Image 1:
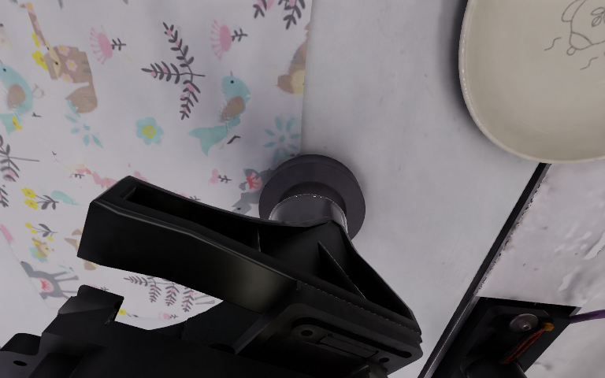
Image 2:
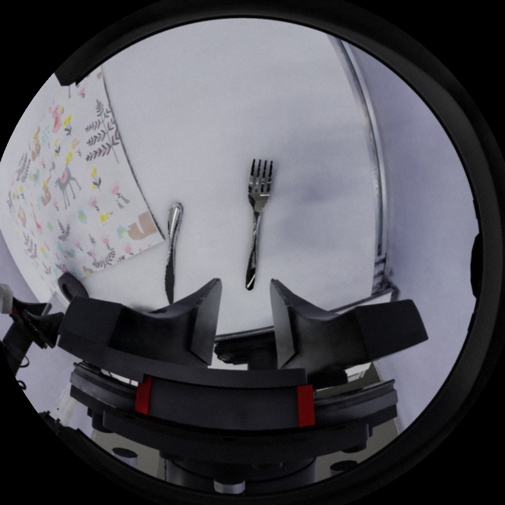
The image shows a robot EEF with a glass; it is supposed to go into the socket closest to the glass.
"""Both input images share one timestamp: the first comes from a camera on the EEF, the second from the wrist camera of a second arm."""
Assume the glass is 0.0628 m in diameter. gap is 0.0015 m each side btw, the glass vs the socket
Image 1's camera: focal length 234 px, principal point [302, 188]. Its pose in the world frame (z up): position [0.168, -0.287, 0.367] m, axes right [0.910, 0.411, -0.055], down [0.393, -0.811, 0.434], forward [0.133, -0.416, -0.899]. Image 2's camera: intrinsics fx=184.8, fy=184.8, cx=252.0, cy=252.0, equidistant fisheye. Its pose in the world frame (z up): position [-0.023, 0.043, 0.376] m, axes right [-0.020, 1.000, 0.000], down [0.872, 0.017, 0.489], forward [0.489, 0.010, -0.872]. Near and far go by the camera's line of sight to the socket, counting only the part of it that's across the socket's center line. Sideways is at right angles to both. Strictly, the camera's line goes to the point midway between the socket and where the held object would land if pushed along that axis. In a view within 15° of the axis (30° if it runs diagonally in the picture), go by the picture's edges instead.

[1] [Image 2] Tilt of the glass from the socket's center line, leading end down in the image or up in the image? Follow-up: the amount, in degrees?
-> Up, 1.8 degrees
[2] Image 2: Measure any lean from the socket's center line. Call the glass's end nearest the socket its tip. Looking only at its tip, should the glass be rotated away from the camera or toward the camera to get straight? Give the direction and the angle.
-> Away from the camera, 7.3°
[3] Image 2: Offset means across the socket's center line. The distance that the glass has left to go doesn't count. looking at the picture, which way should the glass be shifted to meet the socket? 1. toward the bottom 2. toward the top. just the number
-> 1
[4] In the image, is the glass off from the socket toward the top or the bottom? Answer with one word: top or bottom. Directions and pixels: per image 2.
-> top
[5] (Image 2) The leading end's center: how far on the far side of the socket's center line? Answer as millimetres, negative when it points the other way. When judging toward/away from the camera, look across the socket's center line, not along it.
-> -7.8
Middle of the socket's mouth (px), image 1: [311, 213]
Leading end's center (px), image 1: [307, 225]
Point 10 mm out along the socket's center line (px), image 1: [311, 219]
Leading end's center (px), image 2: [63, 301]
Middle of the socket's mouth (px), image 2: [70, 294]
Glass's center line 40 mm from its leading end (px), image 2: [54, 313]
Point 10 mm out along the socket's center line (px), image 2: [68, 297]
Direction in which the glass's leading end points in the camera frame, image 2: [0.10, -0.56, 0.82]
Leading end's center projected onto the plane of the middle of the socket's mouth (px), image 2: [70, 293]
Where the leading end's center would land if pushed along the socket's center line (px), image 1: [308, 206]
